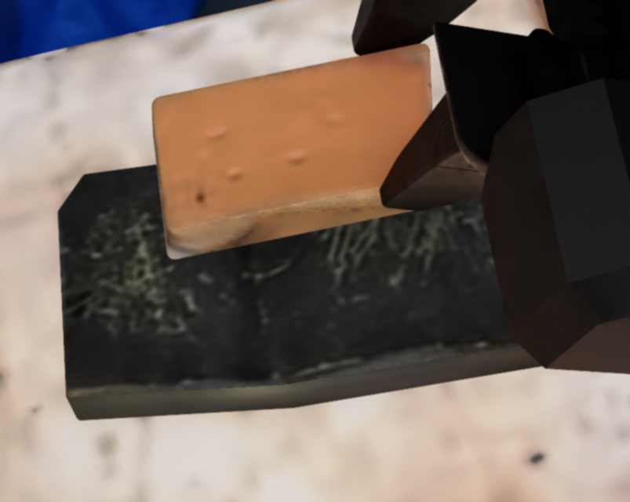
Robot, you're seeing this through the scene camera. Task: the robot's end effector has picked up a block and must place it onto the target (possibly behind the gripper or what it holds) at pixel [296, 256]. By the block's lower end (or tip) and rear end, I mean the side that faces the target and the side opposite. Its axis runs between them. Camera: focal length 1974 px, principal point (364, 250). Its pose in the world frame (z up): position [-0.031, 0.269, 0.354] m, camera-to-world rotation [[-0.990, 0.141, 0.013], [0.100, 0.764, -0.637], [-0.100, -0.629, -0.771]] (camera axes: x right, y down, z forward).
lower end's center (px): (297, 167)
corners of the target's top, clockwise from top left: (57, 174), (514, 112), (560, 346), (55, 414)
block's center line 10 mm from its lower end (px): (289, 143)
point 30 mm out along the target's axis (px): (278, 168)
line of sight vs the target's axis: 40°
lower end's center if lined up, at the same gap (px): (284, 199)
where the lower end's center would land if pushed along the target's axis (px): (308, 224)
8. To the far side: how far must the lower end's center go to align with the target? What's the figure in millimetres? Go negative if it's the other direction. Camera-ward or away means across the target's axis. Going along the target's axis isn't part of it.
-9
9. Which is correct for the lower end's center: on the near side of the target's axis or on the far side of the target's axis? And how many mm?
far side, 9 mm
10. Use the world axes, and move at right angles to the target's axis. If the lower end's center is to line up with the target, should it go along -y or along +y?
+y
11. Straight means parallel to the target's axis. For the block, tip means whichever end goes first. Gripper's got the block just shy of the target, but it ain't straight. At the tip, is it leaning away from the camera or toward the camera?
Away
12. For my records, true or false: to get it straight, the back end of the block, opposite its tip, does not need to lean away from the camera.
False
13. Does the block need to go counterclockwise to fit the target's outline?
No
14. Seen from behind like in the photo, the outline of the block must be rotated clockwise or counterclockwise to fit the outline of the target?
clockwise
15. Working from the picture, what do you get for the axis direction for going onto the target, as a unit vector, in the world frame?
[0.00, 0.00, -1.00]
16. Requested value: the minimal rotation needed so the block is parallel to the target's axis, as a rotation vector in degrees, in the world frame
[10, -4, 0]
